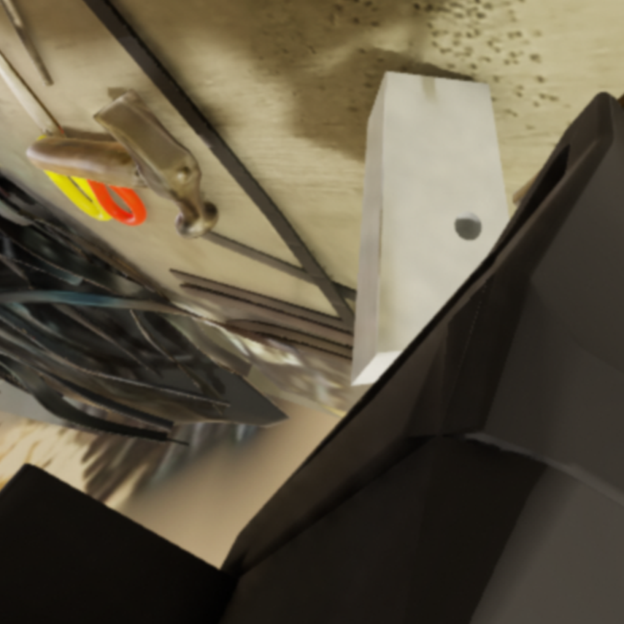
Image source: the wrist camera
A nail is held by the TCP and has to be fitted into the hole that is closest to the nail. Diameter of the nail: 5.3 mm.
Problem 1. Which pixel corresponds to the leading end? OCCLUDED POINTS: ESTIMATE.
(519, 201)
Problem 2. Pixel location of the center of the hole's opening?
(468, 225)
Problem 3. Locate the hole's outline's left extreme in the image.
(454, 223)
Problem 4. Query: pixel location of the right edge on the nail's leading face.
(528, 203)
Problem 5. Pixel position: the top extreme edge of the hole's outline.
(469, 211)
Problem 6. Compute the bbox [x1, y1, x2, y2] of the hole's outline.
[454, 211, 481, 240]
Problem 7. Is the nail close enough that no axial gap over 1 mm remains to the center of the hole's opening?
No
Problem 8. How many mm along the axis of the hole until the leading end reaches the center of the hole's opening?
31.5 mm
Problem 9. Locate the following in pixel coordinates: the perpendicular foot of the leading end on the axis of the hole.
(505, 178)
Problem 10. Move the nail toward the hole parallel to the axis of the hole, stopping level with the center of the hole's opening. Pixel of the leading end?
(479, 246)
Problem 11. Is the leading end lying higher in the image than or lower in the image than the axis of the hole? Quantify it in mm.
Lower, 5.8 mm
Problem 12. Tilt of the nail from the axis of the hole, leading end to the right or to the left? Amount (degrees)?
Hard to tell from this view: probably between 18.0° left and 25.0° right. I'd look again from closer, or from another side.
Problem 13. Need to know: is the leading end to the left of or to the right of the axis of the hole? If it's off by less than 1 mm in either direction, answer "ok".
Right
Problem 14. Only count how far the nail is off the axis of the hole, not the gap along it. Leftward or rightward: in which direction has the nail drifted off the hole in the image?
Rightward
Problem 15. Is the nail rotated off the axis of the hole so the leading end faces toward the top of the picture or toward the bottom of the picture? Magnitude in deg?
Hard to tell from this view: somewhere between 10.0° up and 33.0° down. A closer look or another angle would help.
